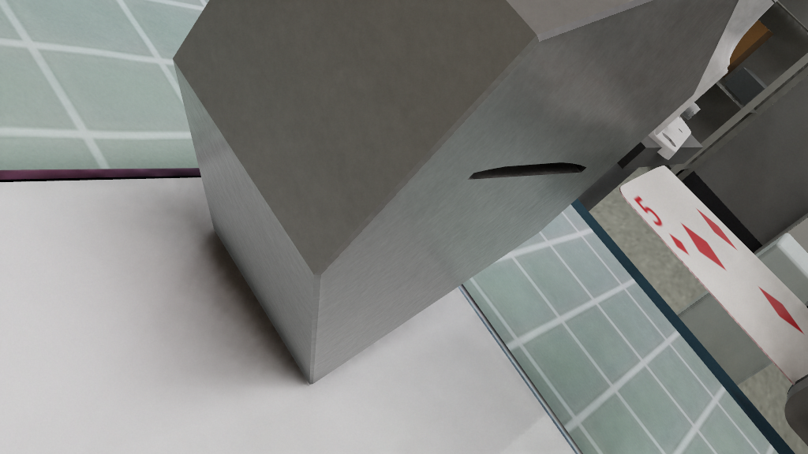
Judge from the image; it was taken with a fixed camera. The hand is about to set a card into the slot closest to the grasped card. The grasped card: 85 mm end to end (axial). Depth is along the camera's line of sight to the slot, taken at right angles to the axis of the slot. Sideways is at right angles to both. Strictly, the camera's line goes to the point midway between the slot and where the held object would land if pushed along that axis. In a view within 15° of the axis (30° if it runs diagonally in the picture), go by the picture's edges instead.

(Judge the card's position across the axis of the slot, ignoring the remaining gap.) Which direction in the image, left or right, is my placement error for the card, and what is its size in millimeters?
Right, 17.4 mm

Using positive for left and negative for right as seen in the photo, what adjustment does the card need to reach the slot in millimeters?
+17.4 mm

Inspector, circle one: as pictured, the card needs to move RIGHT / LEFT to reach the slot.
Left

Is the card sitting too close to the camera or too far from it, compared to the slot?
Too far

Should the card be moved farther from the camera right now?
No

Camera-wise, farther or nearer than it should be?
Farther

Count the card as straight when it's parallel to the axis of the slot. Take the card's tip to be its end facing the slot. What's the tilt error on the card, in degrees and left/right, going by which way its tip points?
3° left

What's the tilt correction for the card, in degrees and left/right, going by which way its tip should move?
3° right

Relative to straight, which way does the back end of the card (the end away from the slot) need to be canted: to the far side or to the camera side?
Camera side

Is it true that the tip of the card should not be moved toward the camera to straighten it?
Yes

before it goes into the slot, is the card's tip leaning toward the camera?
yes
